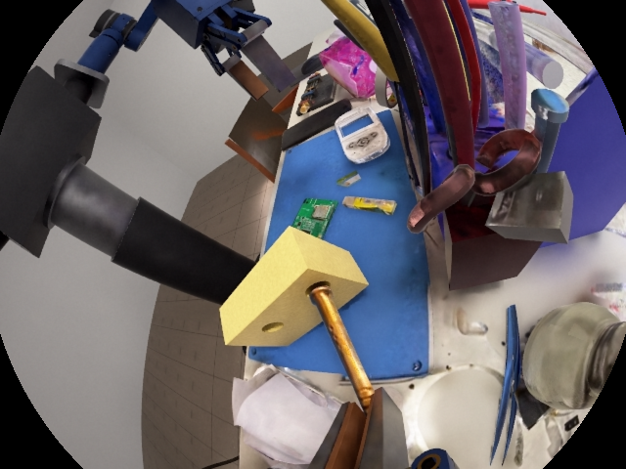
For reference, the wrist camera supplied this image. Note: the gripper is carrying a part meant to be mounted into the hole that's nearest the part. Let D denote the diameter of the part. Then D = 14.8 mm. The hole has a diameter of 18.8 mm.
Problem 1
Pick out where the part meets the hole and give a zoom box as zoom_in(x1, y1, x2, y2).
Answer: zoom_in(260, 220, 400, 360)
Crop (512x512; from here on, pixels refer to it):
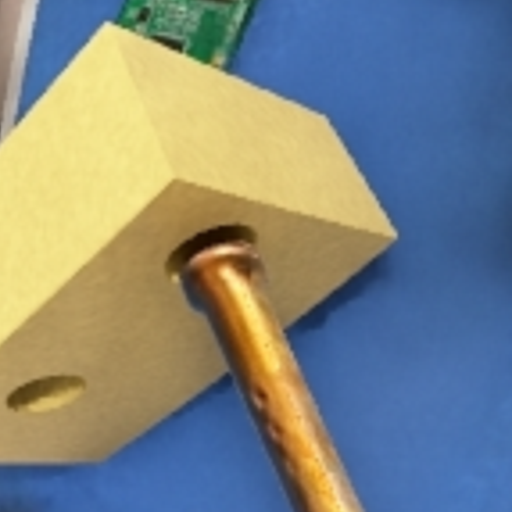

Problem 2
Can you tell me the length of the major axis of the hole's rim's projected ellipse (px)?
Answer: 100 px

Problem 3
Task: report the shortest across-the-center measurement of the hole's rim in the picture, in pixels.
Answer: 47 px

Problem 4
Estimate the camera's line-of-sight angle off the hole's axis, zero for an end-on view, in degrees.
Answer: 62°

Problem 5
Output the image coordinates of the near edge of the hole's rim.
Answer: (201, 231)

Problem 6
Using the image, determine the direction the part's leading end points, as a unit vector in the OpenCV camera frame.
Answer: [-0.33, -0.65, 0.68]

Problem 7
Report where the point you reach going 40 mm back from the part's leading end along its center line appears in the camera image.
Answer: (304, 461)

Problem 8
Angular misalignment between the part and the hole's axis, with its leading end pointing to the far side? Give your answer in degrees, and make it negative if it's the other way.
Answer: 2

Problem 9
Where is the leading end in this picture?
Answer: (216, 261)

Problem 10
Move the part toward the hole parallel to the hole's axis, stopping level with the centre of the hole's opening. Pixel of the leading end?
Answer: (205, 237)

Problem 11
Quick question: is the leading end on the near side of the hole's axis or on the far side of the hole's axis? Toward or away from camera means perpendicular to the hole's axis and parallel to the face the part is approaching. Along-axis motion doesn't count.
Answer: Near side

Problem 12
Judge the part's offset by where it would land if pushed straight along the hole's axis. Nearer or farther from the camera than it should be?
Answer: nearer

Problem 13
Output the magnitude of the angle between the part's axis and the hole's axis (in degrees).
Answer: 2°
